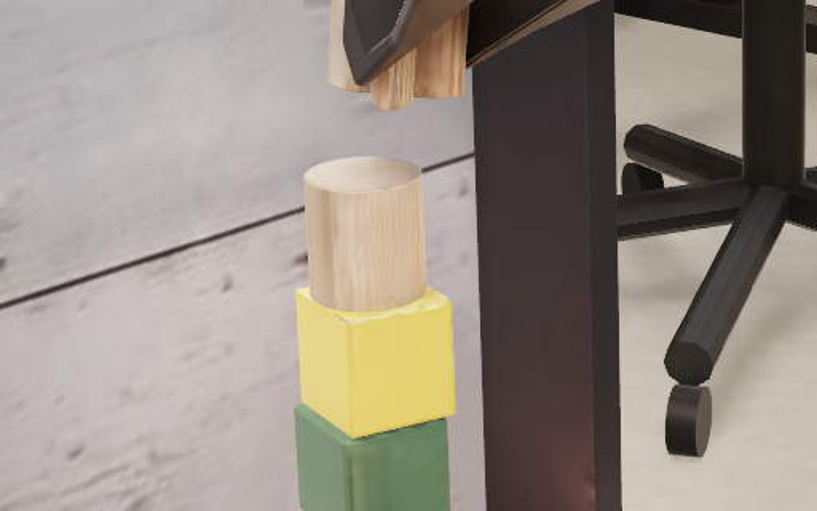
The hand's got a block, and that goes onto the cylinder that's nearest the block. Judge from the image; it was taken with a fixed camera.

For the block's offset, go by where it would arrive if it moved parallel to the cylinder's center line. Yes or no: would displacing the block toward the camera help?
Yes
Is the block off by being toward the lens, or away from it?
Away from the lens, 3.6 mm.
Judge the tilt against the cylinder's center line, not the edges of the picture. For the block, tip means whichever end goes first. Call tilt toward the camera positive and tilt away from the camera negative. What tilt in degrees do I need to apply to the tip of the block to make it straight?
+3°
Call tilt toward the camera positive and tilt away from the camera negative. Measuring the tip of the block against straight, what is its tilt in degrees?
-3°
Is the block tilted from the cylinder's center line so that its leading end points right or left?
Left
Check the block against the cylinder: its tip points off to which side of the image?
Left
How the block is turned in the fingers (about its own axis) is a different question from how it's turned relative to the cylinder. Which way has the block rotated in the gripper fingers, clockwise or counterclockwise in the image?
Counterclockwise
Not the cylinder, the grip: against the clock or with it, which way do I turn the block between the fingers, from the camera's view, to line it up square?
with
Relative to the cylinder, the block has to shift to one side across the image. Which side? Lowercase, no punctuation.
left
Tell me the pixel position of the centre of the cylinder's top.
(362, 173)
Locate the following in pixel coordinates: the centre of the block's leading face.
(395, 89)
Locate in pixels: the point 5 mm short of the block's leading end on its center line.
(396, 69)
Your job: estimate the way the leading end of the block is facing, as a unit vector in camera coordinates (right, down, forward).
[-0.05, 0.93, 0.37]
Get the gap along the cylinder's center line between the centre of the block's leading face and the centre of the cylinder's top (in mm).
19.3 mm
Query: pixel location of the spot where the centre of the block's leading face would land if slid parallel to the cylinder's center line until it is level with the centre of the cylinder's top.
(398, 167)
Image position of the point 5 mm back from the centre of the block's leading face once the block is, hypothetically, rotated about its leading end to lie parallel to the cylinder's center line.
(394, 69)
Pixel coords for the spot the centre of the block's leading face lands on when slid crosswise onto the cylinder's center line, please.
(359, 95)
